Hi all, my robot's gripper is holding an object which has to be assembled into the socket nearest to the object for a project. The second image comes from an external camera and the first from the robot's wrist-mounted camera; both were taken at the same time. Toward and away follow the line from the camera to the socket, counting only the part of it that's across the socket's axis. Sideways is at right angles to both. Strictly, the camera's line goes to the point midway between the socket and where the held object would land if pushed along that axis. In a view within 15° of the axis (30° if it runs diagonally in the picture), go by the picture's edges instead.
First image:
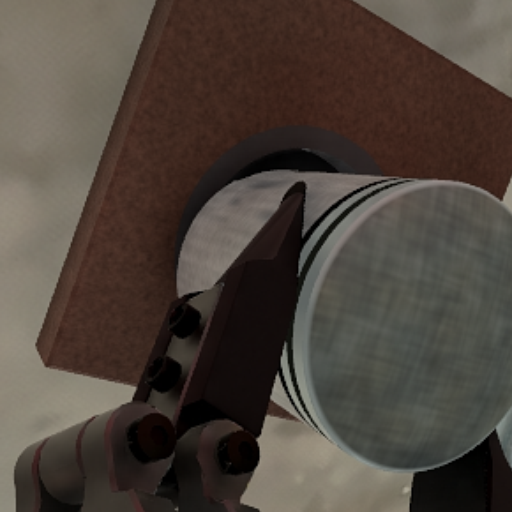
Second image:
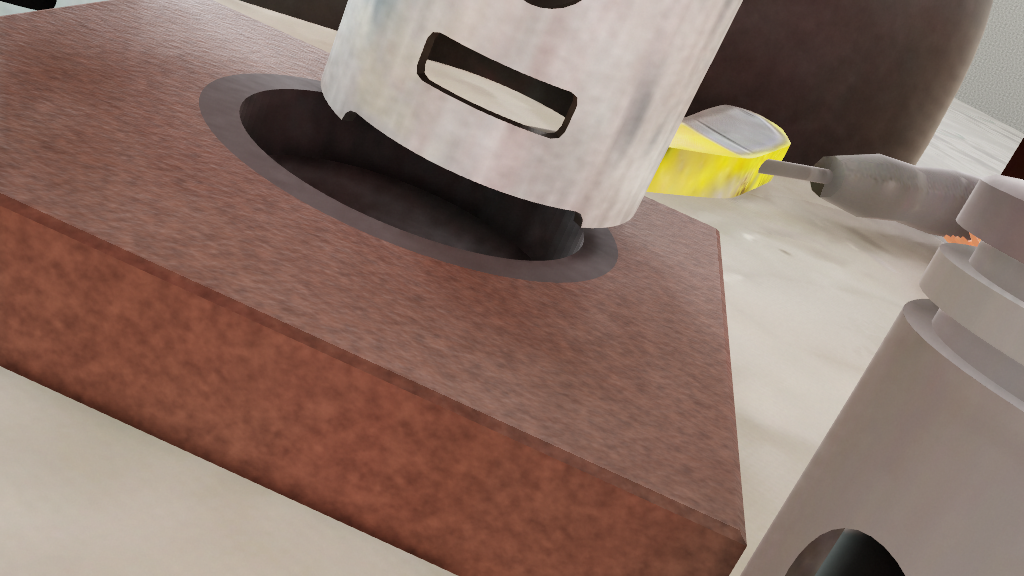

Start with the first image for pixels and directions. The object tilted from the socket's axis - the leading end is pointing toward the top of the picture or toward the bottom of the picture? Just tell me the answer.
down

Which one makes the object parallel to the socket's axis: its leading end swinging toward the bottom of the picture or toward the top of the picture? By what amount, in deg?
up, 3°

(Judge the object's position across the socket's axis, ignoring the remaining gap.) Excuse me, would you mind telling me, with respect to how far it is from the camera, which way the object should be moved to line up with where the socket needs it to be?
Farther from the camera

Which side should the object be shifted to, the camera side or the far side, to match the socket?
The far side, 6.7 mm.

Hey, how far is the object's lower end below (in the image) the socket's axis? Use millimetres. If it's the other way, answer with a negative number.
7.4

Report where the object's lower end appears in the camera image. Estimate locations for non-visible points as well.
(277, 275)

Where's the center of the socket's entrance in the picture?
(296, 254)

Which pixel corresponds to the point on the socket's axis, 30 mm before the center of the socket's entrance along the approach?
(350, 277)

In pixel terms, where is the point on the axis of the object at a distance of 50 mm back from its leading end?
(380, 311)

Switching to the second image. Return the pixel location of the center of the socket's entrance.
(418, 168)

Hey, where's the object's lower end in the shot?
(483, 138)

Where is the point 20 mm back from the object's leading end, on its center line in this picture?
(530, 26)

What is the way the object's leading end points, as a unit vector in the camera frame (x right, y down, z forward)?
[-0.38, 0.82, 0.41]

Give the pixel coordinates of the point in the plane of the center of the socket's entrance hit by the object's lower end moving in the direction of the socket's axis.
(467, 177)

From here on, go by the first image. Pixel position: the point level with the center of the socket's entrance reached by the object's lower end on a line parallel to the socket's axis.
(266, 269)
